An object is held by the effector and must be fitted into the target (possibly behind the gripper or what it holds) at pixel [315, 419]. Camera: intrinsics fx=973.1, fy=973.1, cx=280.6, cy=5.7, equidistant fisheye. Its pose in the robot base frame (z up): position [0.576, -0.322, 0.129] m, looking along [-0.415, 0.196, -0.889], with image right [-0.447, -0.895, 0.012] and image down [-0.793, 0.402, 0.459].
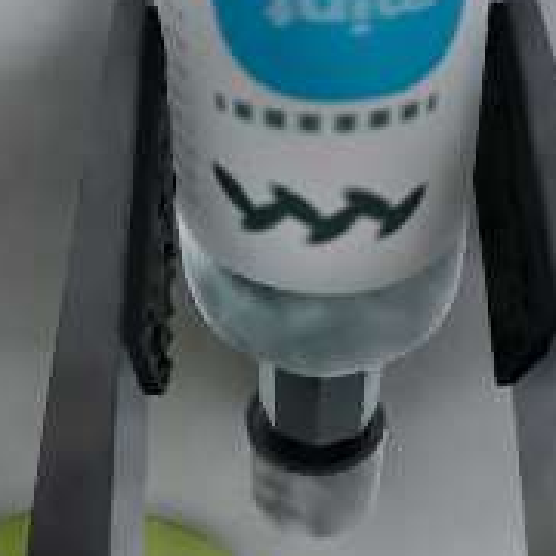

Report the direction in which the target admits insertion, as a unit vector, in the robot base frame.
[-0.90, 0.45, -0.01]
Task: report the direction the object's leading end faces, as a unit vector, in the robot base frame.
[-0.90, 0.44, 0.02]
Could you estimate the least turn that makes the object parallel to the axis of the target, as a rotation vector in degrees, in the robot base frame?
[-1, -2, 0]
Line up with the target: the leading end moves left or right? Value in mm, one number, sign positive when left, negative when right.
1
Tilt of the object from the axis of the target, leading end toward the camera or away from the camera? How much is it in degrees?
toward, 2°
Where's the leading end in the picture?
[319, 402]
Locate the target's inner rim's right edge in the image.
[375, 421]
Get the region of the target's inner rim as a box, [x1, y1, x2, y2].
[256, 374, 375, 467]
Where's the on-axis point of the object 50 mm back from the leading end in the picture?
[324, 164]
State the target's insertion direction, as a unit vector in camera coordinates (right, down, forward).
[0.00, 0.88, 0.47]
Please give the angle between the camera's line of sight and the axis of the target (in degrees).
38°
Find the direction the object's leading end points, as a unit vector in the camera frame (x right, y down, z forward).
[0.01, 0.90, 0.44]
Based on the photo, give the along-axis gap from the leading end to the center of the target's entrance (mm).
7 mm
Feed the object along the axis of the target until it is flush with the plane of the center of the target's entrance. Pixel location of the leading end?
[318, 428]
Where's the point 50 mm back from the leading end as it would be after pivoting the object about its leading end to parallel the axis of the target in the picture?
[327, 171]
